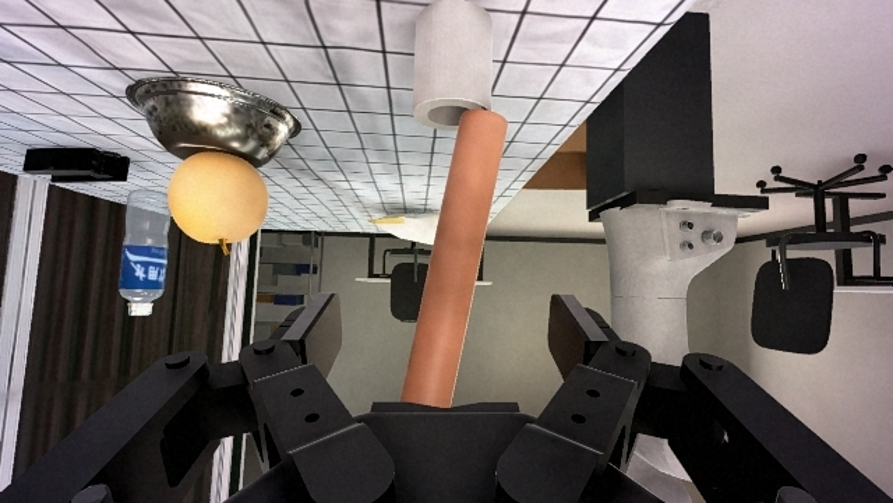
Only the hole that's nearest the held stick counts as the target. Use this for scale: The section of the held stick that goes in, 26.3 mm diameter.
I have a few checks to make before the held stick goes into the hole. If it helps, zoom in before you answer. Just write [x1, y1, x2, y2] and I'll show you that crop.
[380, 40, 590, 250]
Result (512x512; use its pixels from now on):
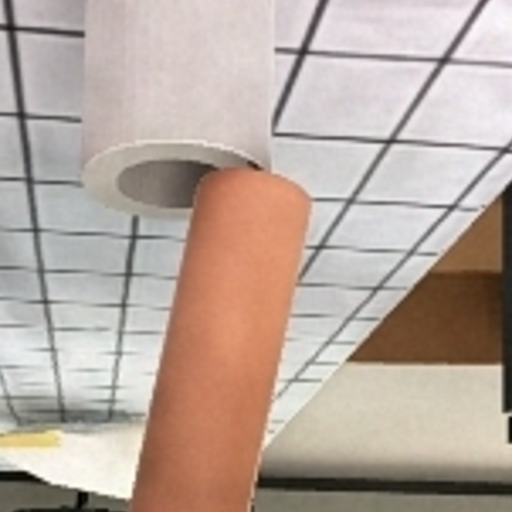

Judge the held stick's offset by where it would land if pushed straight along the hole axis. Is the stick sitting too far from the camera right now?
No

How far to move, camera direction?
4.0 mm away from the camera.

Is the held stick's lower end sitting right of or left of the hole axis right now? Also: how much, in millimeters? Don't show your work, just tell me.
18.1 mm right

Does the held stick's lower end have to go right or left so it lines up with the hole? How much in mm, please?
18.1 mm left

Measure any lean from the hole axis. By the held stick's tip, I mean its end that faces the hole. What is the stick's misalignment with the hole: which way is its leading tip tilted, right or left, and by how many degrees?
Right, 10 degrees

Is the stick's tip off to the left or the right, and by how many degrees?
The right, 10°
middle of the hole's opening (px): (175, 185)
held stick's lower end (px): (255, 190)
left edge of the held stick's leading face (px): (199, 180)
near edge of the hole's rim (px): (173, 158)
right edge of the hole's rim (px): (235, 185)
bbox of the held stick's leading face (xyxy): [199, 163, 312, 214]
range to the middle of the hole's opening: 24.3 cm
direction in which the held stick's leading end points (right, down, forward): [0.20, -0.98, 0.07]
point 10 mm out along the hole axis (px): (174, 227)
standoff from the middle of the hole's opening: 2.7 mm
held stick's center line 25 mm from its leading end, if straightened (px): (253, 300)
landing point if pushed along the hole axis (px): (255, 178)
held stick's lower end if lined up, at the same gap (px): (175, 196)
